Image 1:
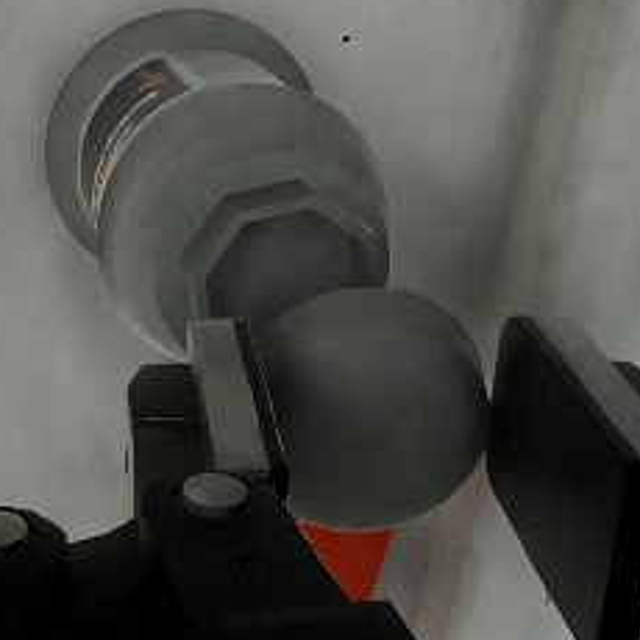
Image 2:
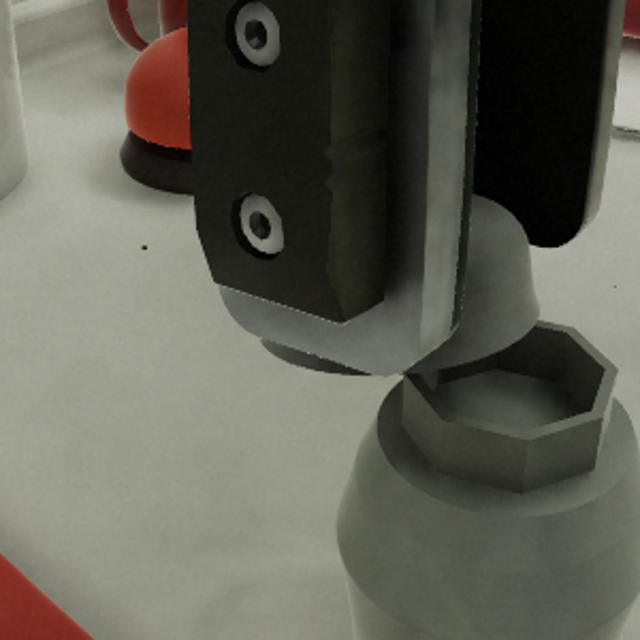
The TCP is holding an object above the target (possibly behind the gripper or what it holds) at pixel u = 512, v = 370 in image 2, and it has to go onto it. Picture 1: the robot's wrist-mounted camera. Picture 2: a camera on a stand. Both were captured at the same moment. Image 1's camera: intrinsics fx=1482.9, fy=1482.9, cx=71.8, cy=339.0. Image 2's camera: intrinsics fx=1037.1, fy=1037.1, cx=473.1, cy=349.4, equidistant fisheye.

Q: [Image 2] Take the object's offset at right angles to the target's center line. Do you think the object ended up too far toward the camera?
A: Yes
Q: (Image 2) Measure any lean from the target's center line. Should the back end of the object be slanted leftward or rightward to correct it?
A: It should be slanted rightward.
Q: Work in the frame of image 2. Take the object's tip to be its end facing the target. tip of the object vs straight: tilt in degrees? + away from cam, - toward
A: -10°
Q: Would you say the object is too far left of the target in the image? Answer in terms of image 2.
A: Yes
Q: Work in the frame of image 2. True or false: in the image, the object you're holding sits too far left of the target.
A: True
